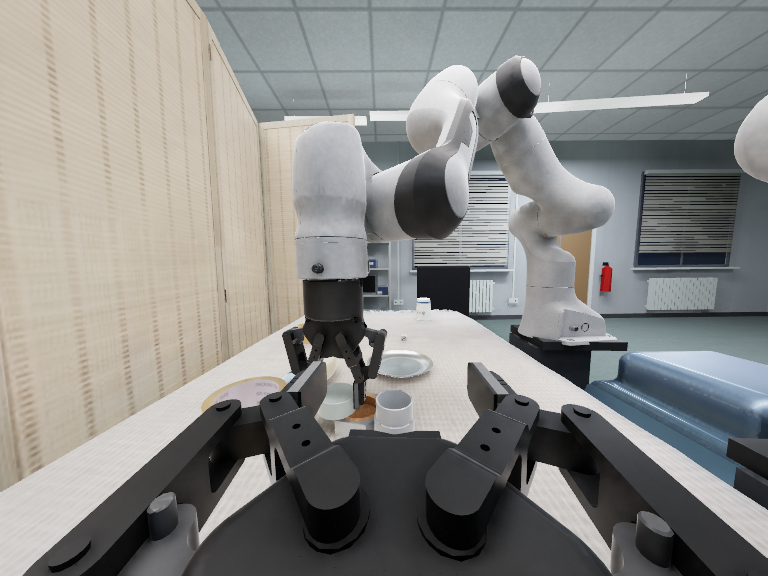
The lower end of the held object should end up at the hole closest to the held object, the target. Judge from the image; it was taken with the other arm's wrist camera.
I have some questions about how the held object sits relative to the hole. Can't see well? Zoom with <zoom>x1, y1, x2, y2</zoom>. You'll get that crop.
<zoom>260, 350, 400, 490</zoom>
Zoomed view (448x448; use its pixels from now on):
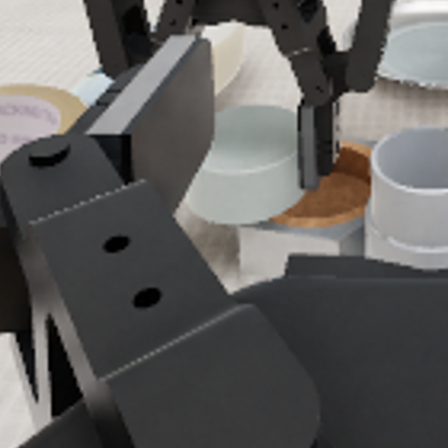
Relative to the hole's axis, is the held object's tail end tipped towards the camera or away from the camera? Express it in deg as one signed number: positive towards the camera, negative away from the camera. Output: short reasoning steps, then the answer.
If it were straight, the held object would be seen about 58° from end-on
It's seen about 57° from end-on
Its tail end leans 58 - 57 = 1° towards the camera, so its bottom points away from the camera
Answer: 1
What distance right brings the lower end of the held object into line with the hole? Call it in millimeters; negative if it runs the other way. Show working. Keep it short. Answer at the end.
Bottom at (248, 184), hole at (319, 179)
Gap along the axis ≈ 4.4 mm
Pushed straight in, it lands at (248, 193)
Its miss has a component of 71.0 px left
Scale that way ≈ 2.36 px/mm
Offset = 71.0 / 2.36 = 30.1 mm
Answer: 30.1
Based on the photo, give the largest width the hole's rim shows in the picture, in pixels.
122 px
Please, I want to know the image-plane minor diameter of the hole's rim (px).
72 px
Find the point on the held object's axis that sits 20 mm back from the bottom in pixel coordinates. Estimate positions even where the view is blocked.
(246, 139)
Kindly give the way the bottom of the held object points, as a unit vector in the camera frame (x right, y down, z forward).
[0.01, 0.99, 0.11]
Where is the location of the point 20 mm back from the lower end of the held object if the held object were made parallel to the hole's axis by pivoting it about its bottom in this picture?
(246, 139)
